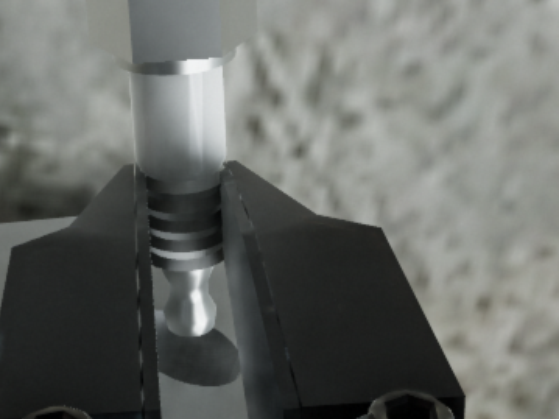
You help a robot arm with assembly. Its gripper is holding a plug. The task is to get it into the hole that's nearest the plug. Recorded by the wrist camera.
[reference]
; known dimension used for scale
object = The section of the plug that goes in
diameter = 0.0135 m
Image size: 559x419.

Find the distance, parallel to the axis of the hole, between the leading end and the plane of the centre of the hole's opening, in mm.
3.6 mm
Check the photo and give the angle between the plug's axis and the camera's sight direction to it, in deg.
59
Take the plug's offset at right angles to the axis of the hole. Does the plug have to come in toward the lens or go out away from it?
out
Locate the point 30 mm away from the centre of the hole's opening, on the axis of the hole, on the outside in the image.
(266, 129)
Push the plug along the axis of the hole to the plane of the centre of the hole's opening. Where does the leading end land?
(181, 348)
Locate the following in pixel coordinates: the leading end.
(190, 324)
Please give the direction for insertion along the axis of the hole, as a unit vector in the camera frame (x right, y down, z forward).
[-0.29, 0.90, 0.33]
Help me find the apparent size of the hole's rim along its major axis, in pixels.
125
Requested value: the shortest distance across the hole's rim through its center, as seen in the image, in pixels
64
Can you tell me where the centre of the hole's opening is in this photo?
(184, 346)
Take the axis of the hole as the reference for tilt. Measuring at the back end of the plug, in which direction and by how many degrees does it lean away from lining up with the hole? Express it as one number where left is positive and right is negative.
+21°
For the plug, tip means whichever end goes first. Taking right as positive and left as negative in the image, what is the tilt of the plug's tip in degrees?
21°
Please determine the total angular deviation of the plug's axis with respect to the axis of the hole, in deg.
21
